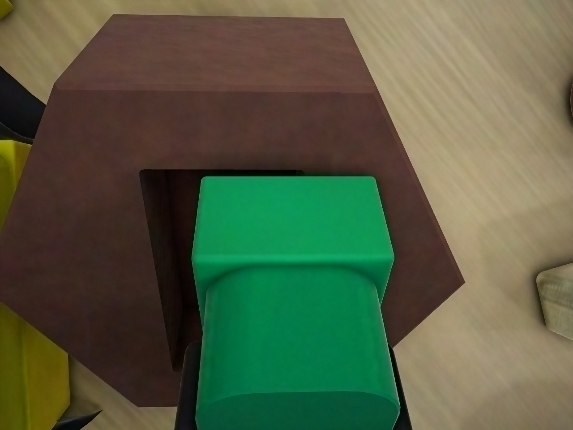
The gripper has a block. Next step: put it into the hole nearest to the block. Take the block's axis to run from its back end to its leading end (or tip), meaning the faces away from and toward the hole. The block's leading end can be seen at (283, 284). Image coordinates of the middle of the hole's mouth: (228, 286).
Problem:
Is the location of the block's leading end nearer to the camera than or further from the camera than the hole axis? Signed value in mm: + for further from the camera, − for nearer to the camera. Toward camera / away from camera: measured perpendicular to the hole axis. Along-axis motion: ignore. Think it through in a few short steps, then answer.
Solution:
Leading end at (283, 284), hole at (228, 286)
Gap along the axis ≈ 6.4 mm
Pushed straight in, it lands at (282, 264)
Its miss has a component of 21.7 px nearer to the camera
Scale that way ≈ 3.12 px/mm
Offset = 21.7 / 3.12 = 7.0 mm
So: -7.0

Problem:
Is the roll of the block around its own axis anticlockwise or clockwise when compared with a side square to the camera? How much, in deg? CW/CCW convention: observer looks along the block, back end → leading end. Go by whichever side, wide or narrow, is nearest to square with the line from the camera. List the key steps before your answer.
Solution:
Across its leading end, its midline runs from (213, 285) to (353, 283)
Square to the camera, that would run from (213, 287) to (354, 281)
So it's rolled about 3° clockwise
So: 3° clockwise

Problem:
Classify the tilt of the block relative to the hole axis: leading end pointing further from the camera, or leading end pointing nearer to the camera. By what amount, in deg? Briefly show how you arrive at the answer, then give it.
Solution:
If it were straight, the block would be seen about 45° from end-on
It's seen about 53° from end-on
Its back end leans 53 - 45 = 8° further from the camera, so its leading end points nearer to the camera
So: 8° nearer

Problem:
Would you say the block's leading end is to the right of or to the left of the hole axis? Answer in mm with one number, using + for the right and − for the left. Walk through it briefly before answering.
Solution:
Leading end at (283, 284), hole at (228, 286)
Gap along the axis ≈ 6.4 mm
Pushed straight in, it lands at (282, 264)
Its miss has a component of 53.8 px to the right
Scale that way ≈ 4.27 px/mm
Offset = 53.8 / 4.27 = 12.6 mm
So: 12.6
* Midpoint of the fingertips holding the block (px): (289, 376)
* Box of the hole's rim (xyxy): [138, 169, 305, 371]
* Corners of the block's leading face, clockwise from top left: (200, 176), (376, 176), (338, 355), (221, 357)
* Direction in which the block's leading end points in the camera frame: [-0.04, -0.71, 0.71]
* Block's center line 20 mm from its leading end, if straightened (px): (287, 359)
